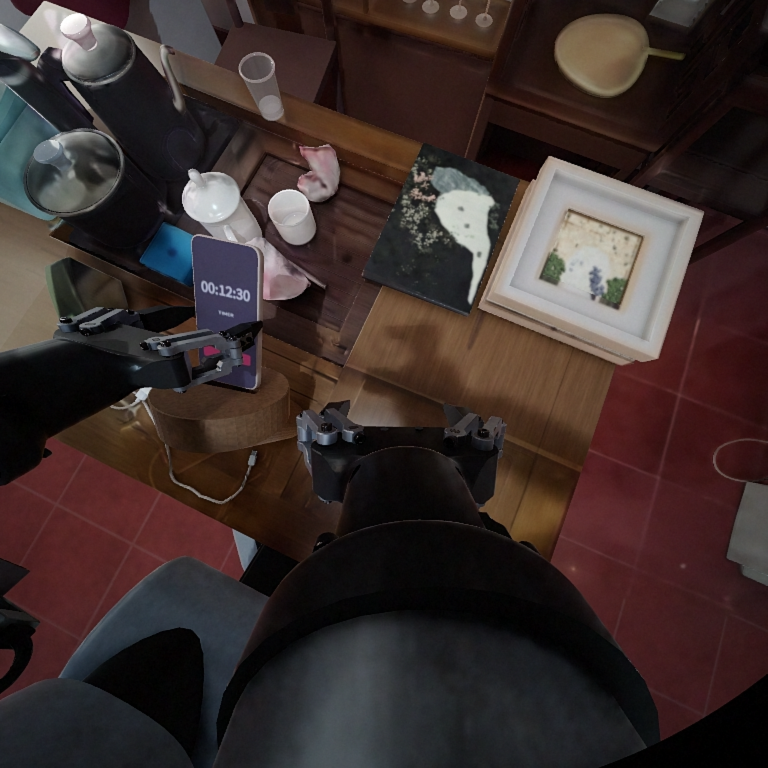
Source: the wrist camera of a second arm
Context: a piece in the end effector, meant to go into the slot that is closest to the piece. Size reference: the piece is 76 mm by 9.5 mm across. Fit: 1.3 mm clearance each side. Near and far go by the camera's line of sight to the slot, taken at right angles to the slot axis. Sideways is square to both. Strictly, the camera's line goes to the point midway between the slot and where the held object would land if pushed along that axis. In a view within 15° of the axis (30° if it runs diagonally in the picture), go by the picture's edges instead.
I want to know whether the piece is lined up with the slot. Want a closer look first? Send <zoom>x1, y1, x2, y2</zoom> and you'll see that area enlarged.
<zoom>40, 170, 320, 450</zoom>
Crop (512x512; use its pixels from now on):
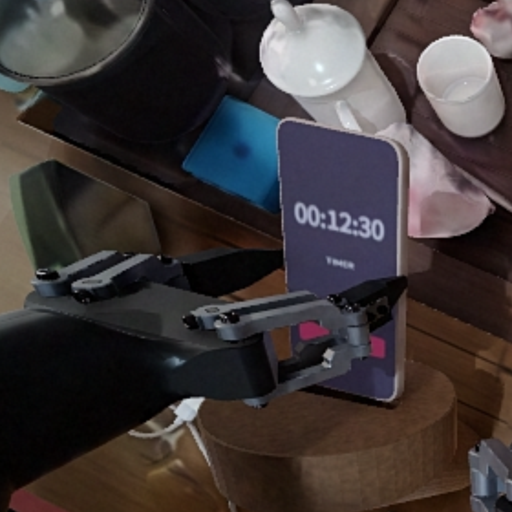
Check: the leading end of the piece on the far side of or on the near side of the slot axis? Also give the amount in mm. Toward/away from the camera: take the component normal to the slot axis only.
Can't tell exactly from this view: somewhere between 6.0 mm to the near side and 6.0 mm to the far side. I'd look again from closer, or from another side.
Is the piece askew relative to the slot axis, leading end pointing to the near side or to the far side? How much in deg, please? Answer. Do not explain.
near side, 3.4°
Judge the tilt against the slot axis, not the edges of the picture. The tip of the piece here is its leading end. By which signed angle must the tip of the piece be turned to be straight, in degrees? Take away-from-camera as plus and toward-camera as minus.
+3.4°
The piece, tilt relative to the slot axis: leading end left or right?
left
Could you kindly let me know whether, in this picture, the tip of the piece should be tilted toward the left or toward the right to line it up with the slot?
The tip should be tilted toward the right.
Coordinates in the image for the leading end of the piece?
(348, 391)
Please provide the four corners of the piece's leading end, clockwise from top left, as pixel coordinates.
(299, 382), (309, 379), (396, 399), (388, 403)
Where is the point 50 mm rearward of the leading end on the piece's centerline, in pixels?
(347, 319)
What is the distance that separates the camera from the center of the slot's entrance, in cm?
35.4 cm
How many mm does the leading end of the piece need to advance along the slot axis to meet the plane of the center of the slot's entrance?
0.7 mm
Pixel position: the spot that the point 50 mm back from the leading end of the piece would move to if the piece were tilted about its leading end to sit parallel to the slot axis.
(340, 321)
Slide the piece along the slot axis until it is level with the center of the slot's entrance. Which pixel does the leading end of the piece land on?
(348, 392)
